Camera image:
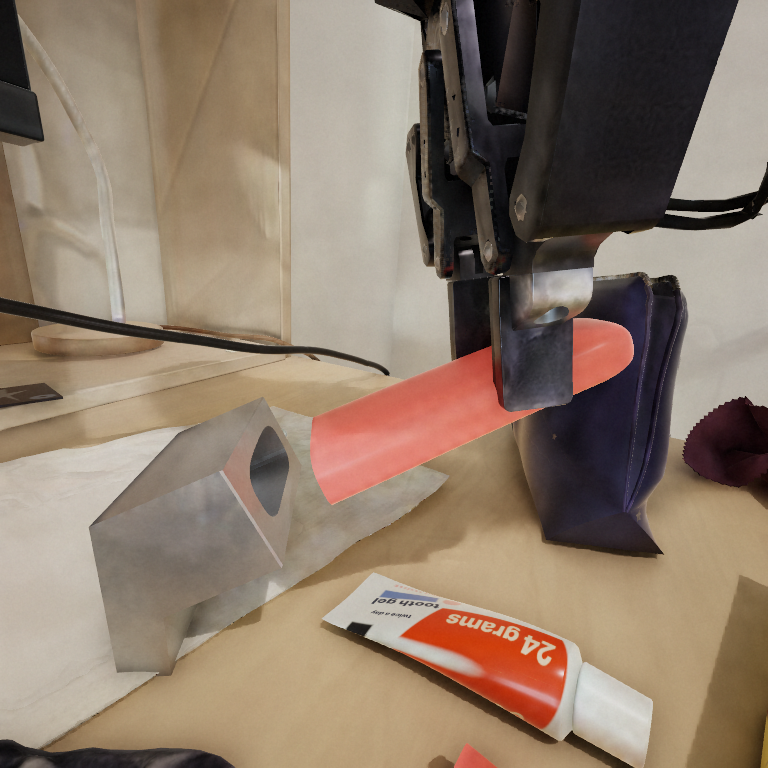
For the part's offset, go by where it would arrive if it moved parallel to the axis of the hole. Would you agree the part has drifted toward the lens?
Yes
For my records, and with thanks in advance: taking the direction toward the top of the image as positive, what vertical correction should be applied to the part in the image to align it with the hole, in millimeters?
+4 mm
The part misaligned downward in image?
Yes
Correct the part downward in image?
No
